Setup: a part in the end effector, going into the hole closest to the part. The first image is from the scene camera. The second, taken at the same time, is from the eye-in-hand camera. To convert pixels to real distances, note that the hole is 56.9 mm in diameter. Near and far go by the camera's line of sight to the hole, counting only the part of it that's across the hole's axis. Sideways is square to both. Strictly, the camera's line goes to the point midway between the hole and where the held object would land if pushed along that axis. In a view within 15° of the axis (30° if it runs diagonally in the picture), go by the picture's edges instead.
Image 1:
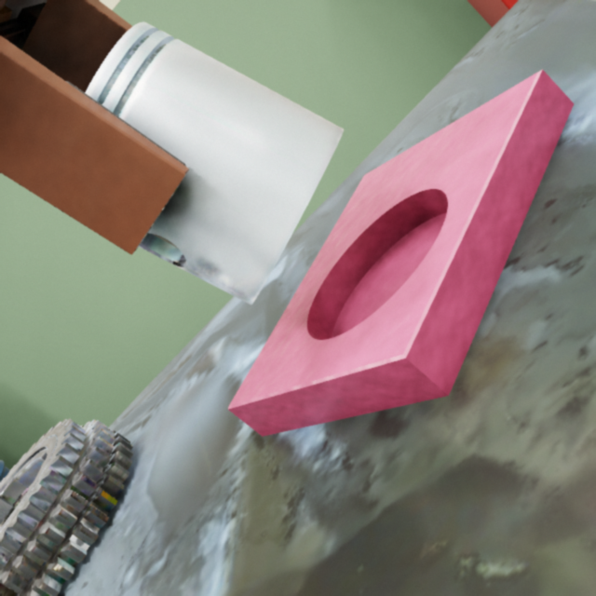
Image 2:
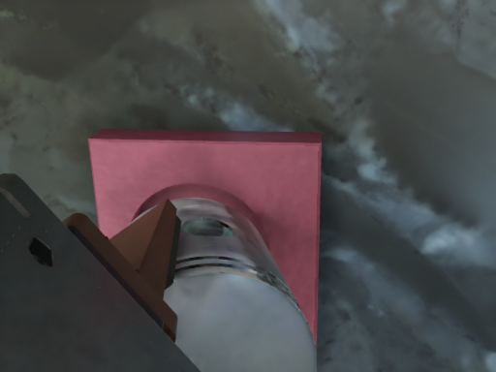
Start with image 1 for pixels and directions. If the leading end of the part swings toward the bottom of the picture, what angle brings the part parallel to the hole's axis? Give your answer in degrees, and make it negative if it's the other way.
14

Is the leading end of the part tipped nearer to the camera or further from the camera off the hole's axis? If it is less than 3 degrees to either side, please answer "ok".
Nearer

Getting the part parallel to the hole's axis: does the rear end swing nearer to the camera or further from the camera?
Nearer

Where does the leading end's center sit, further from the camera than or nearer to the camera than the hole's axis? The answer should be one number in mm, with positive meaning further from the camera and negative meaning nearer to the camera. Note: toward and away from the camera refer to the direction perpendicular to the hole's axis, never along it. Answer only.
0.2

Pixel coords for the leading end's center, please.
[296, 217]

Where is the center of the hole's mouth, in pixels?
[374, 262]

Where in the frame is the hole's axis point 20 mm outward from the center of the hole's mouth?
[325, 218]

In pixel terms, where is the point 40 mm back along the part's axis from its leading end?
[171, 151]

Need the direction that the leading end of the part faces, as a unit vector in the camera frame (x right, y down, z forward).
[0.88, 0.46, 0.08]

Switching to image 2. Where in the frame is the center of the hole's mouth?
[197, 251]

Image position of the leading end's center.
[190, 274]

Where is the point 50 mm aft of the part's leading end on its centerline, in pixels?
[204, 351]

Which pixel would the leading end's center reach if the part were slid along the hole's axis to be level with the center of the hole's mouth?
[205, 241]

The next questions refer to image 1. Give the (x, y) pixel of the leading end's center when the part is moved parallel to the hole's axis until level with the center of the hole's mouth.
[361, 276]

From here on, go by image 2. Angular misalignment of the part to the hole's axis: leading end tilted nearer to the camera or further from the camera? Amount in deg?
Further, 12 degrees
